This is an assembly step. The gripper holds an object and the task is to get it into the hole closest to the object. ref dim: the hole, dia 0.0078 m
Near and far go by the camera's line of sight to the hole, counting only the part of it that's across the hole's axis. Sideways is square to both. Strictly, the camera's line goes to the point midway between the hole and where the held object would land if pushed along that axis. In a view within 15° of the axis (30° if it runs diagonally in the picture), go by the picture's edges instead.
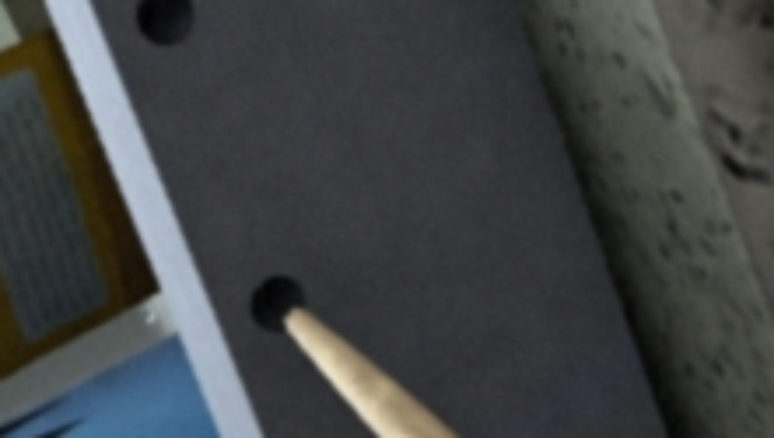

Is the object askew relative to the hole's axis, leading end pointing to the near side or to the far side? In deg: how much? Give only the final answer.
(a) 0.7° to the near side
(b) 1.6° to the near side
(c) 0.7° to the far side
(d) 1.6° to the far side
d
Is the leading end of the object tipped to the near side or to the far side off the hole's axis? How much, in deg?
1.6° to the far side
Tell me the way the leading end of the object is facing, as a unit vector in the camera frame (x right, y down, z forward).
[-0.25, -0.20, 0.95]
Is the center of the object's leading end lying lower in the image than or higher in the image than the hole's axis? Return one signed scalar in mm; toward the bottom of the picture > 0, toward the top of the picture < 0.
0.6
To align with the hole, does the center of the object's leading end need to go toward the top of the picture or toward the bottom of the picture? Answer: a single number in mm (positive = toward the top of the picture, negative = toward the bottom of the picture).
0.6
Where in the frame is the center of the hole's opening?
(278, 304)
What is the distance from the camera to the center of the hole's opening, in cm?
33.5 cm
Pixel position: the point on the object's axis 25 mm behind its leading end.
(338, 360)
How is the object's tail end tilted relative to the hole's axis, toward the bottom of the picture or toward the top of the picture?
Down
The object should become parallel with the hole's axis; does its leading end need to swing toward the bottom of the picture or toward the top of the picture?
Down
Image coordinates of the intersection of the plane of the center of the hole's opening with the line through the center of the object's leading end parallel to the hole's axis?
(288, 314)
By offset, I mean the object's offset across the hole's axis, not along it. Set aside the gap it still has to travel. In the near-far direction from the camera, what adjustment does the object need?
Move it nearer the camera.
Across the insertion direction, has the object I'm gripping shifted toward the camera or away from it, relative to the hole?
It has shifted away from the camera.
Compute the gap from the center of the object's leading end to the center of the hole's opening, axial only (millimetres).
3.3
